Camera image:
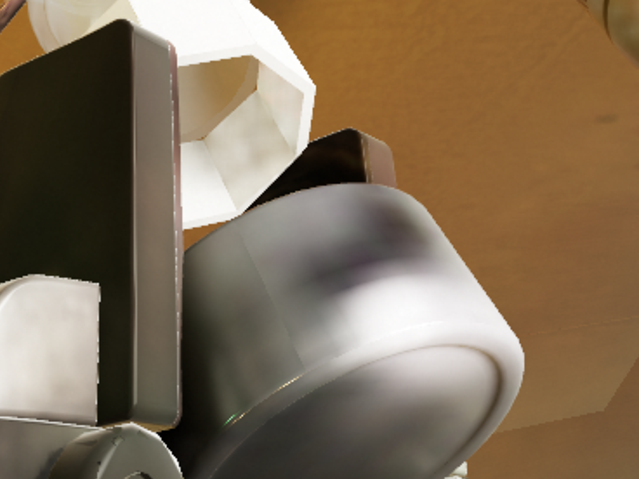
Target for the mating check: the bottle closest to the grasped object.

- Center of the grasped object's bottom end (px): [276, 302]
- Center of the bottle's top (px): [201, 145]
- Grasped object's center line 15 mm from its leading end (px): [344, 436]
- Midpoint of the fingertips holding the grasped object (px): [212, 112]
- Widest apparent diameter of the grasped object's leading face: 355 px
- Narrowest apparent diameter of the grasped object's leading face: 181 px
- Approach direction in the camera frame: [-0.32, -0.56, 0.77]
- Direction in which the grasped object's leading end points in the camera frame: [-0.36, -0.59, 0.72]
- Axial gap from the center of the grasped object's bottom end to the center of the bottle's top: 0.0243 m
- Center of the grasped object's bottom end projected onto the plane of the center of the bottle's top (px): [201, 144]
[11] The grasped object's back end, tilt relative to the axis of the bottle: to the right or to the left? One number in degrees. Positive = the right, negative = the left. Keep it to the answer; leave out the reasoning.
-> 1
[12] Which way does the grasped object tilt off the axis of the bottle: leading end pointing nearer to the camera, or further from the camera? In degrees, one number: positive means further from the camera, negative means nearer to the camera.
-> -4
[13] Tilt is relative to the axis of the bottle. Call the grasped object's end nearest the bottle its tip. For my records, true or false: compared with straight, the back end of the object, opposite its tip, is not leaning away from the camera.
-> False
